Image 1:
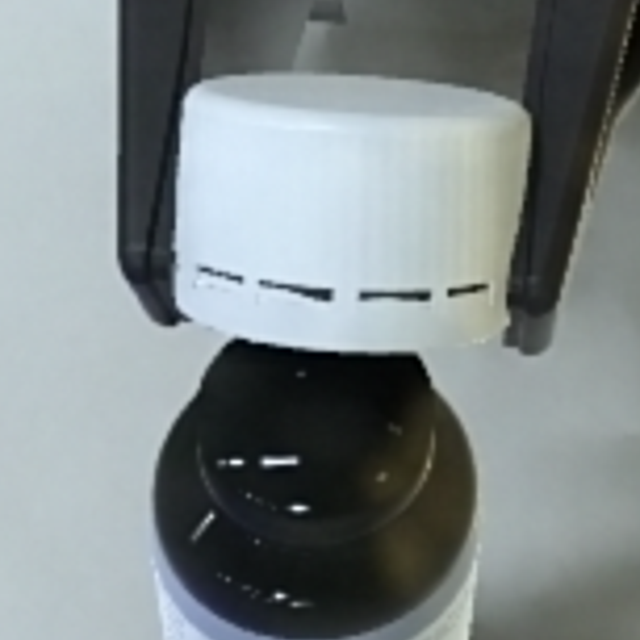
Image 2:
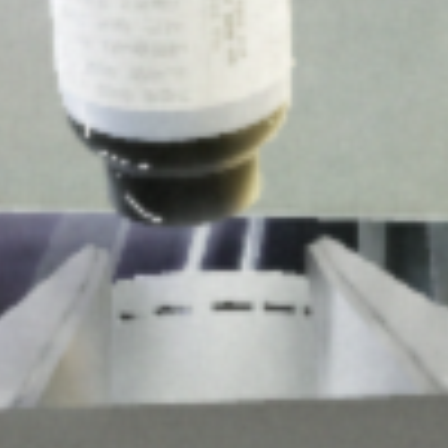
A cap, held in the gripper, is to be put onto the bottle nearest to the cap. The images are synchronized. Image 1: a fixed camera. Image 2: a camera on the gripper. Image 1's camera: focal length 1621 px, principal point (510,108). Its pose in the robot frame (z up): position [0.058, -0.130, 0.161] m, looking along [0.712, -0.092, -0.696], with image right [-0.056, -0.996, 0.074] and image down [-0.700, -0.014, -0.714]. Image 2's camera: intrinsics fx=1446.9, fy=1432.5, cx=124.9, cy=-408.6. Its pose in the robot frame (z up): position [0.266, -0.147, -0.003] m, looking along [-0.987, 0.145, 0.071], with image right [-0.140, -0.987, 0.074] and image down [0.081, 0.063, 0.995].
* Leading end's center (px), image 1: (345,307)
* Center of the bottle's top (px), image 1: (316,402)
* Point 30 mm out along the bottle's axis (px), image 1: (311,79)
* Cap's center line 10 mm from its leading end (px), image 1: (355,149)
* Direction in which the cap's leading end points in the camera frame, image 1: [-0.07, 0.99, 0.12]
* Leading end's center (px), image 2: (210,284)
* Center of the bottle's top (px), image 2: (184,188)
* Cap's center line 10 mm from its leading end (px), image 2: (216,393)
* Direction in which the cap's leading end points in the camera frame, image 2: [-0.02, -0.84, 0.54]
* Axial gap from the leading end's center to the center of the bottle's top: 10.8 mm
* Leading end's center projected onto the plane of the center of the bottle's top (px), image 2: (203,186)
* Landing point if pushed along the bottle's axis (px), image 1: (345,408)

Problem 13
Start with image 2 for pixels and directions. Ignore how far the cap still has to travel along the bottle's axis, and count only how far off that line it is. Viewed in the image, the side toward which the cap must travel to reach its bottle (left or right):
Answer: Left

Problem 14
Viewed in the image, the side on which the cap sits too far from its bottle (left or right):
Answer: Right

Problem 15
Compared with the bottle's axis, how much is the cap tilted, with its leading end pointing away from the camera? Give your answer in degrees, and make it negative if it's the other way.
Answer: +37.1

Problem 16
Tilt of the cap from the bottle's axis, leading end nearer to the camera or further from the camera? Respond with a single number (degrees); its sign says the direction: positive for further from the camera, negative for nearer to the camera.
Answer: +37.1

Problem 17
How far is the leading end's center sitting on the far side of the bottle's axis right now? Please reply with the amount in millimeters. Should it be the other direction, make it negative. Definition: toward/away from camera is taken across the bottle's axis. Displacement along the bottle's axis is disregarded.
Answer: +0.2

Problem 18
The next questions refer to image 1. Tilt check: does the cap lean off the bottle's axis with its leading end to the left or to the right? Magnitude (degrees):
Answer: Left, 3.7 deg

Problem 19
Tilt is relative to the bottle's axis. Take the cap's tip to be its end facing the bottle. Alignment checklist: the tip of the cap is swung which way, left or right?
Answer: left
